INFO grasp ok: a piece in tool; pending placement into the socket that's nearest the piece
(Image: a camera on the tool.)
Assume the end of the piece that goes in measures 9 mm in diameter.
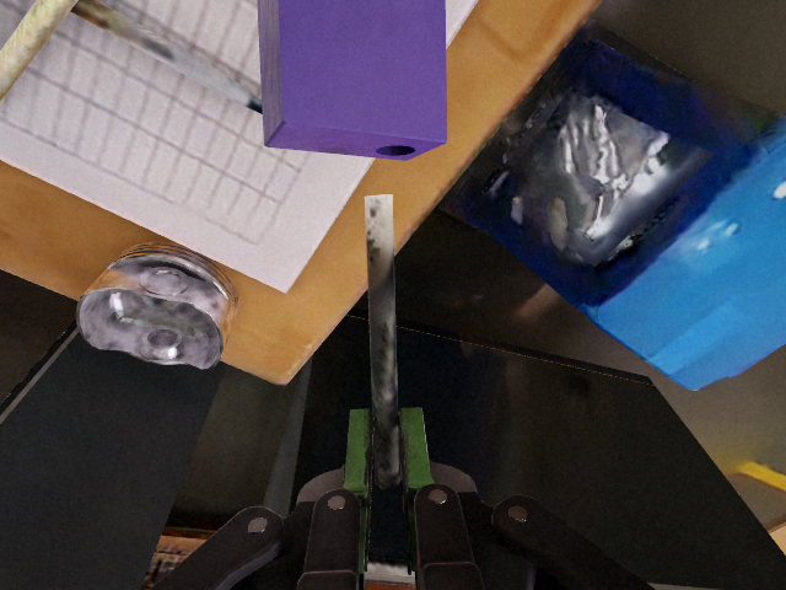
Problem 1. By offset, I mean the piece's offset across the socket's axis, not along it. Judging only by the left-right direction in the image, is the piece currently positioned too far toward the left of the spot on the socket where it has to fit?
Yes

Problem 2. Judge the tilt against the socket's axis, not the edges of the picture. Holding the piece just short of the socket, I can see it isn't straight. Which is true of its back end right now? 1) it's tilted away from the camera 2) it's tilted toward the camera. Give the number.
1
